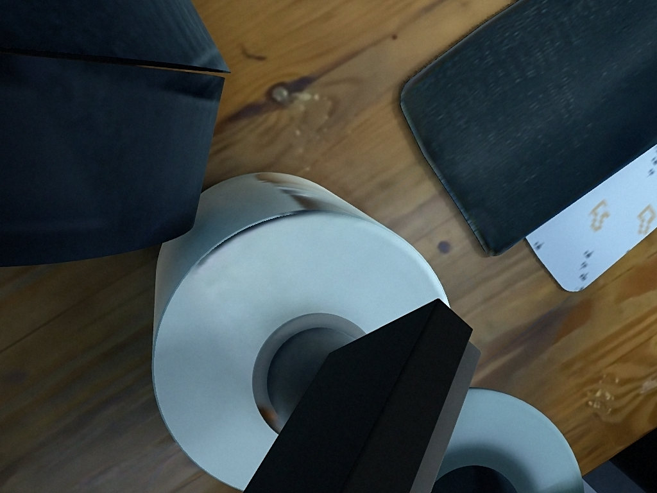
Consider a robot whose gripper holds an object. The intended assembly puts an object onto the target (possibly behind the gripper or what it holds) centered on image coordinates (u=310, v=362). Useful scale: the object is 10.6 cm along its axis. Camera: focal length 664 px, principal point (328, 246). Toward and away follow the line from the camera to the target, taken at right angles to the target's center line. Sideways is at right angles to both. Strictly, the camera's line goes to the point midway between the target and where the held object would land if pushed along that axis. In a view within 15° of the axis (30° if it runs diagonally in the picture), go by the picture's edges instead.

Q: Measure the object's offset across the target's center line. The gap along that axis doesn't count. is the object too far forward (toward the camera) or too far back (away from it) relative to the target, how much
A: too far forward, 6.0 mm

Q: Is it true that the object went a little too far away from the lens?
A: No

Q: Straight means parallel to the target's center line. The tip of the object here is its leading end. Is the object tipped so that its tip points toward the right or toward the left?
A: Its tip points toward the left.

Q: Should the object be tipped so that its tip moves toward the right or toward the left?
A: Its tip should move toward the right.

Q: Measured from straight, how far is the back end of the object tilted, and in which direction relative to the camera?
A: 11.0°, toward the camera
